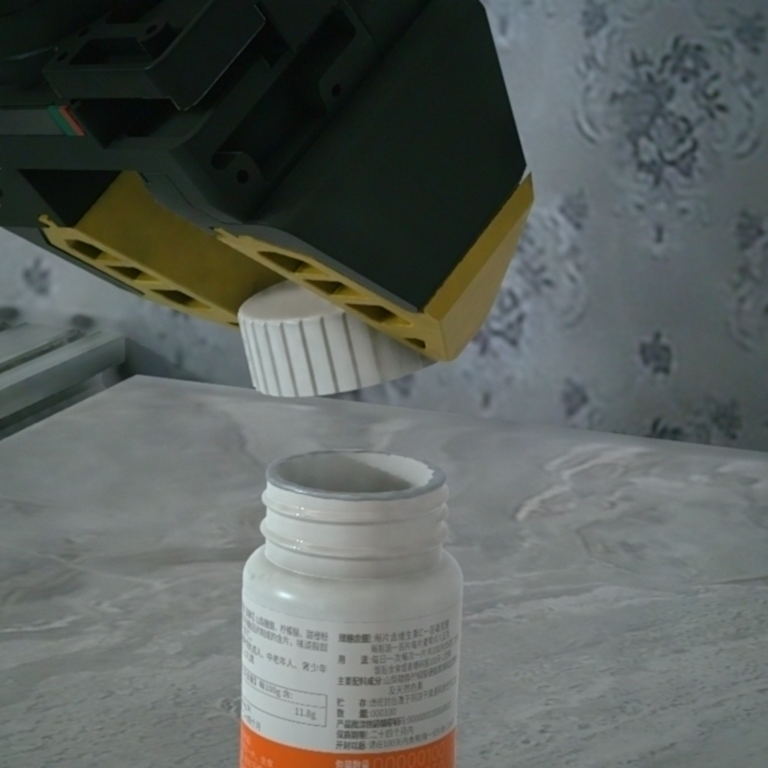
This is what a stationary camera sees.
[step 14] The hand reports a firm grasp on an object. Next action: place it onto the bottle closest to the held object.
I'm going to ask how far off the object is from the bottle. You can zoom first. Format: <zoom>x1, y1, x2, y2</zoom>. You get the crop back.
<zoom>140, 230, 470, 560</zoom>
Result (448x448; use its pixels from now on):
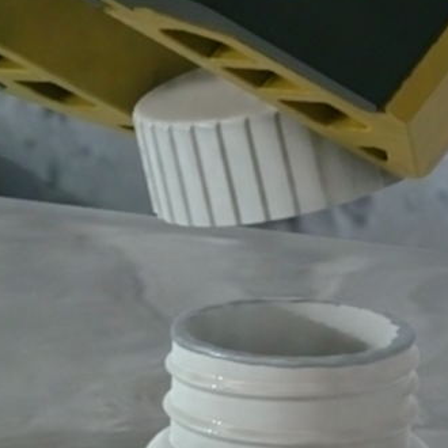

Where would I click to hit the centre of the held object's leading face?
[295, 178]

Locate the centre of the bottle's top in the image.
[293, 327]

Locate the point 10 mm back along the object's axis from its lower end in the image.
[280, 111]

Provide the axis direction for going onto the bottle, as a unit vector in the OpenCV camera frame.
[-0.03, 0.97, 0.23]

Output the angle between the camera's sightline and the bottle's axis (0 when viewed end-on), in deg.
74.8

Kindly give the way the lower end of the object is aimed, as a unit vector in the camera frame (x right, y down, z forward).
[0.22, 0.94, 0.25]

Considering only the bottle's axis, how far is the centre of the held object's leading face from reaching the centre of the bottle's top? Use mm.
22.1 mm

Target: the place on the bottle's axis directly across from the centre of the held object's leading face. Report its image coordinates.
[297, 178]

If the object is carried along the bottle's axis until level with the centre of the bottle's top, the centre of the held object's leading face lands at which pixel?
[291, 327]

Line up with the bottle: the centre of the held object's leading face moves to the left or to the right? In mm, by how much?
0.2 mm right

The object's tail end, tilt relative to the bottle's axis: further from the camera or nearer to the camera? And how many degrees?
1.6 deg nearer

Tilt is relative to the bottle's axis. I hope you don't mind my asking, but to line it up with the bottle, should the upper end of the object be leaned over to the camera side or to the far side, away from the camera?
Far side

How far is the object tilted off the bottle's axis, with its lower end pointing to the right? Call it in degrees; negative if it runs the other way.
14.1

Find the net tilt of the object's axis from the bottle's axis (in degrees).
14.2
